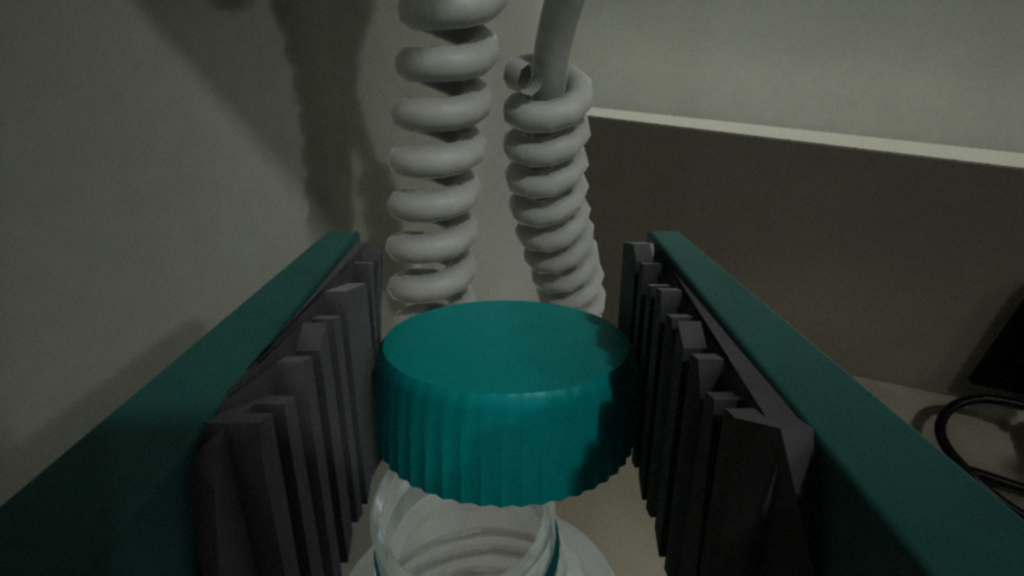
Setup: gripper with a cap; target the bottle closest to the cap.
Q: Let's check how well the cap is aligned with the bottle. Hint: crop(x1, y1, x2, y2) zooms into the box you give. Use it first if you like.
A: crop(240, 106, 710, 576)
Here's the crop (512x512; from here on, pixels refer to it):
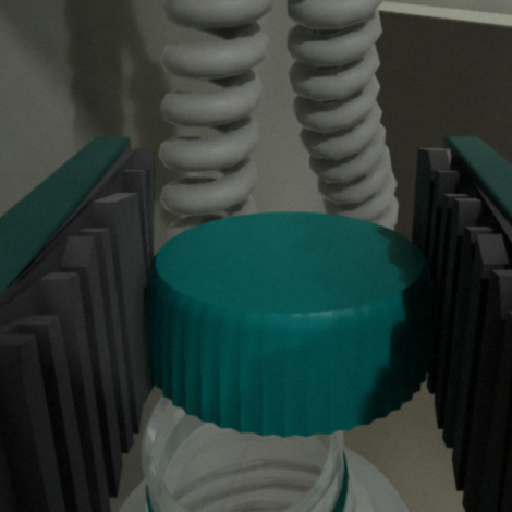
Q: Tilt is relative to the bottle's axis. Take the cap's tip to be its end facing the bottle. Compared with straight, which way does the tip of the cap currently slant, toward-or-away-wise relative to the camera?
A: Toward the camera
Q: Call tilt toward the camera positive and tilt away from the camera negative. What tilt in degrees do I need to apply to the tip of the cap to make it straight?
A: -22°
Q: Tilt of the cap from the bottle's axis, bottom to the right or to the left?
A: left
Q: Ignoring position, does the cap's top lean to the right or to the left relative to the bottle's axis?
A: right
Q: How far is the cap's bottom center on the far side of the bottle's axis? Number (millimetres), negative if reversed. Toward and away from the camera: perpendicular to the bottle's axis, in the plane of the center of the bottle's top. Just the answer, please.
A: -2
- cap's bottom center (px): x=289, y=349
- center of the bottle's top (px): x=242, y=431
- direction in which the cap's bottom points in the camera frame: [-0.01, 0.96, 0.29]
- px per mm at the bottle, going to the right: 7.3
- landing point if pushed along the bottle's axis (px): x=292, y=442
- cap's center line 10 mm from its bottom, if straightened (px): x=287, y=290
